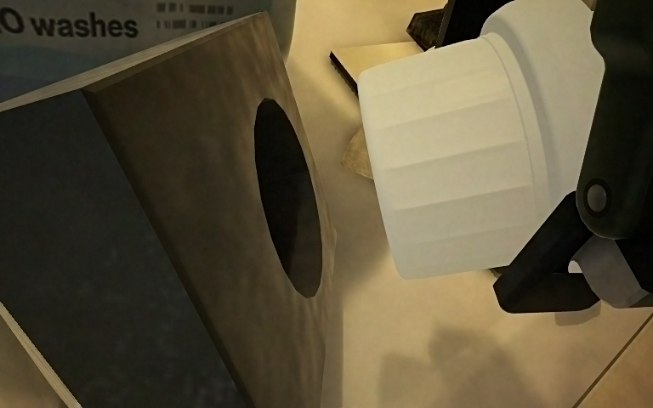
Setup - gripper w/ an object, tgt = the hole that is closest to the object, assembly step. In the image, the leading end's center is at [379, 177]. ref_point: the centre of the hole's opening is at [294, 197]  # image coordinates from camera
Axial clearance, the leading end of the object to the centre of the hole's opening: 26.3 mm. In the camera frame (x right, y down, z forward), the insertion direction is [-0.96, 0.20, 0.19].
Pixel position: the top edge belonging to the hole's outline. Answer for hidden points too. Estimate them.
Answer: [272, 98]
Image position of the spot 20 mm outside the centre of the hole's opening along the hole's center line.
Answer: [359, 183]
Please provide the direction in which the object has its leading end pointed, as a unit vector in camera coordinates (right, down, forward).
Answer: [-0.96, 0.20, 0.18]
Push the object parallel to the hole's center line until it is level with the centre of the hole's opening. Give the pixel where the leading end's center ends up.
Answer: [289, 197]
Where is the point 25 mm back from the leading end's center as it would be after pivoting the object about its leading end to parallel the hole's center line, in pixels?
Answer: [471, 157]
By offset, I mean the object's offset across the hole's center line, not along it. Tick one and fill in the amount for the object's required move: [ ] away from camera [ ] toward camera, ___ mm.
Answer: Away from camera, 4.8 mm
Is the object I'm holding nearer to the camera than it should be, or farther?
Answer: It's nearer than it should be.
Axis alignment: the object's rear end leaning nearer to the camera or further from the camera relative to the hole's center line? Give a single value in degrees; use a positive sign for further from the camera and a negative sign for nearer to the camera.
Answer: 1
